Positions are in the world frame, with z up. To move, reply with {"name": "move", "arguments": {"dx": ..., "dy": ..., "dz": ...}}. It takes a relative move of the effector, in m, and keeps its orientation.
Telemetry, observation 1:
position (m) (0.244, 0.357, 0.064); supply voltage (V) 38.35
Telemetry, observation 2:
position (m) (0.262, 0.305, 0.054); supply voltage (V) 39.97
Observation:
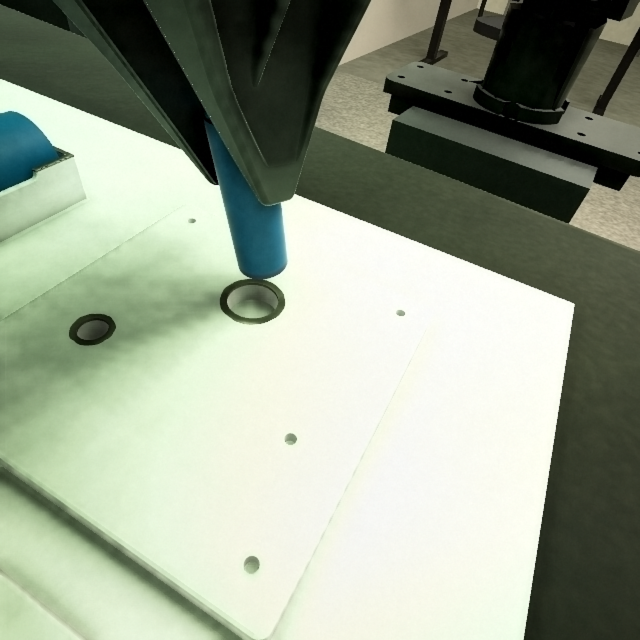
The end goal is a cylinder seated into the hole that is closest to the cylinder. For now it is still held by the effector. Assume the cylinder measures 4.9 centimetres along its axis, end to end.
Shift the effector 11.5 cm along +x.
{"name": "move", "arguments": {"dx": 0.115, "dy": 0.000, "dz": 0.000}}
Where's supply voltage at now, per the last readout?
39.97 V
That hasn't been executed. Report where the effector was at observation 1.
(0.244, 0.357, 0.064)
